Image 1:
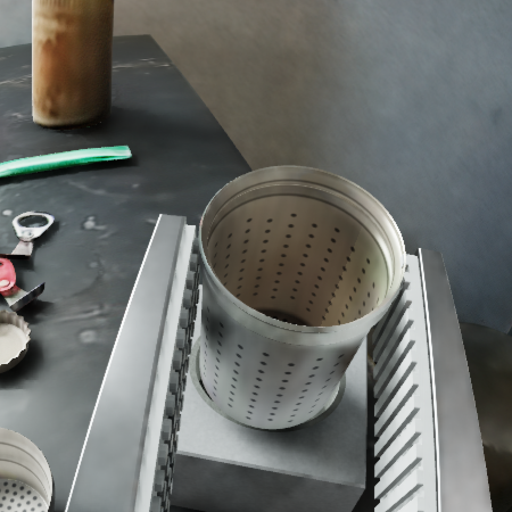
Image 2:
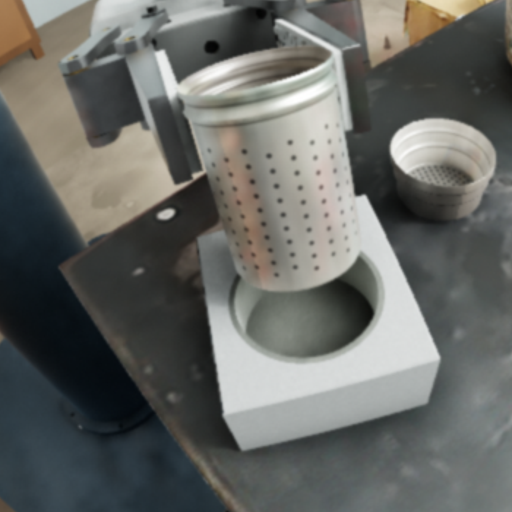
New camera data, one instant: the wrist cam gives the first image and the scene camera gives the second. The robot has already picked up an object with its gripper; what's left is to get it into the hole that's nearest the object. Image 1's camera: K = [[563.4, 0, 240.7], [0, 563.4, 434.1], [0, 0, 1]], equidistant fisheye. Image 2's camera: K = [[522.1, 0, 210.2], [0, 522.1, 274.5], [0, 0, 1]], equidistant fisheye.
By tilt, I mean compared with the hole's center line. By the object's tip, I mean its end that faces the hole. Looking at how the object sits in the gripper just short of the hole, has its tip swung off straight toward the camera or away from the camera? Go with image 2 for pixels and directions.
Its tip has swung 16° toward the camera.
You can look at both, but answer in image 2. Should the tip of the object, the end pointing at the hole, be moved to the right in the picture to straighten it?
No
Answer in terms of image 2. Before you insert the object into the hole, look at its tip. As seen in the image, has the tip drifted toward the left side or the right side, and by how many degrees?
The right side, 3 degrees
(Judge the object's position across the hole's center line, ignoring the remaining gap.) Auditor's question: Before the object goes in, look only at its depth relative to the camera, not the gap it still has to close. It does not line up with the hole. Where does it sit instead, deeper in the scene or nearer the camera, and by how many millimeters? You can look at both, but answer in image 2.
Deeper in the scene, 7.7 mm
